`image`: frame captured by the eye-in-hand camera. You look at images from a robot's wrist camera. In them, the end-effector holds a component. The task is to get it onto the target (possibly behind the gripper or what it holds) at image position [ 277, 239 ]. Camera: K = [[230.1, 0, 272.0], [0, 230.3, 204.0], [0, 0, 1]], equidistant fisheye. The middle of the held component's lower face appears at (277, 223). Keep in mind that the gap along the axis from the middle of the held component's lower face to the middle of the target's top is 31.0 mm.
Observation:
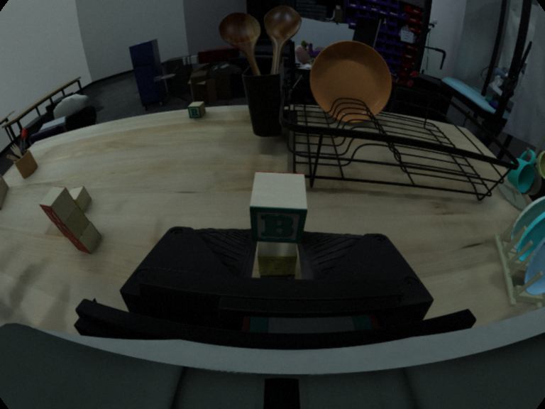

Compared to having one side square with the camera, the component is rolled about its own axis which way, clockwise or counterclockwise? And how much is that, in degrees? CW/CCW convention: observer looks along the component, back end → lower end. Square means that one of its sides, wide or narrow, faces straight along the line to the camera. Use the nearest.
counterclockwise, 1 deg
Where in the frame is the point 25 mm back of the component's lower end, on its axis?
(279, 194)
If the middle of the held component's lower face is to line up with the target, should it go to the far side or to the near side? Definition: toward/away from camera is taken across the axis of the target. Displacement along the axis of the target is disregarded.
far side
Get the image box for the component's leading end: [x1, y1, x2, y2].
[251, 205, 300, 243]
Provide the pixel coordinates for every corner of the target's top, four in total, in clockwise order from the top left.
(258, 224), (294, 224), (297, 256), (257, 256)
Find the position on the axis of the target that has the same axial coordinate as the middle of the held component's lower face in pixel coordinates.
(277, 212)
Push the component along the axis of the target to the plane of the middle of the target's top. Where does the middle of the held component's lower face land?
(276, 250)
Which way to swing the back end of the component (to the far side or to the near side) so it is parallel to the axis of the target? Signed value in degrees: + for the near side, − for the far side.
1
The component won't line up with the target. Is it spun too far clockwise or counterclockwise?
It's spun 3° too far clockwise.
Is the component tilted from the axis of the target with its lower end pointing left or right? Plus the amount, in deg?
left, 1 deg
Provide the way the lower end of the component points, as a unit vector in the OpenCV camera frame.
[-0.02, 0.71, 0.71]
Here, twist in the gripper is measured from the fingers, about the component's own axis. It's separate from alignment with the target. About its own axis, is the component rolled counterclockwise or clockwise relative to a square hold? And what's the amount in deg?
clockwise, 1 deg
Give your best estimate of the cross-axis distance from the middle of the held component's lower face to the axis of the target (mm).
9 mm
